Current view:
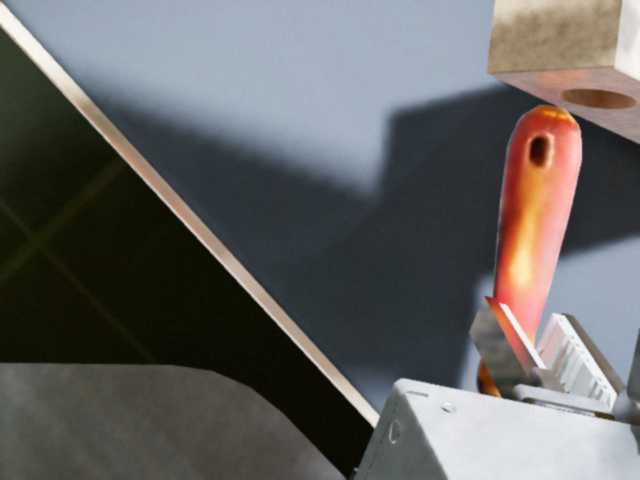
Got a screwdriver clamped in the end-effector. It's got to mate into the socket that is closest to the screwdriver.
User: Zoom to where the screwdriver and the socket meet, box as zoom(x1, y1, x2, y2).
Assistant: zoom(320, 0, 640, 320)
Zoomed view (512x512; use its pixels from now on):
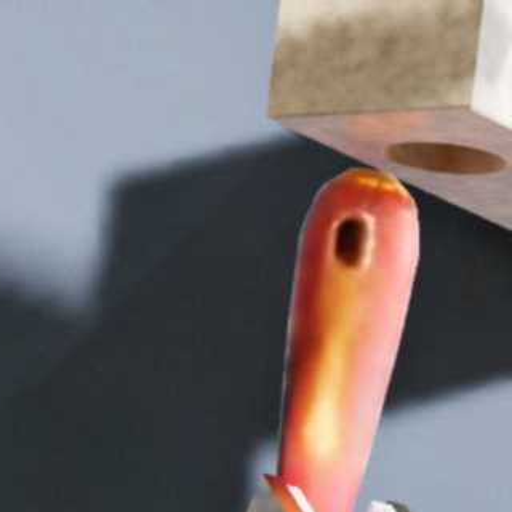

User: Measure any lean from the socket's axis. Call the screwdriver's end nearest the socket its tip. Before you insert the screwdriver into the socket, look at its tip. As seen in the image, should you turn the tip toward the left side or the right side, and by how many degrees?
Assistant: The left side, 3.2 degrees

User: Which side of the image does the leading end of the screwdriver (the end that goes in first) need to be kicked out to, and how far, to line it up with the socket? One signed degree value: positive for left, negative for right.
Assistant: 3.2°

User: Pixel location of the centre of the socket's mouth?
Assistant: x=444, y=158

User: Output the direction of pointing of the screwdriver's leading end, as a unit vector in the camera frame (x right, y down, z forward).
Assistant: [0.18, -0.98, 0.06]

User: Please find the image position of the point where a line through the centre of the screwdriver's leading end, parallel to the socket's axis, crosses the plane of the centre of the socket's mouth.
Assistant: x=375, y=144

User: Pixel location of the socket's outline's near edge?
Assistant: x=447, y=143

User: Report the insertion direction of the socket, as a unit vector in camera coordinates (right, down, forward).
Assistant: [0.13, -0.98, 0.16]

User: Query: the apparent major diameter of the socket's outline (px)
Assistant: 128 px

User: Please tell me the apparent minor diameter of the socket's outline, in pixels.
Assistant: 29 px

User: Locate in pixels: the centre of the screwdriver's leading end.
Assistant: x=372, y=172

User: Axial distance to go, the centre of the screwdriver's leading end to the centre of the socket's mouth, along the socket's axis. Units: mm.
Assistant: 5.0 mm

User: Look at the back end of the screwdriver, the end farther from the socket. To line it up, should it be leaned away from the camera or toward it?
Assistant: Toward it

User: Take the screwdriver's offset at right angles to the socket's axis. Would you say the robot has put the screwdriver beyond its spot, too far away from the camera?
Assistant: No

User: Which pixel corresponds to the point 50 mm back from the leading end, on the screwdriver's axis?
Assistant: x=322, y=455
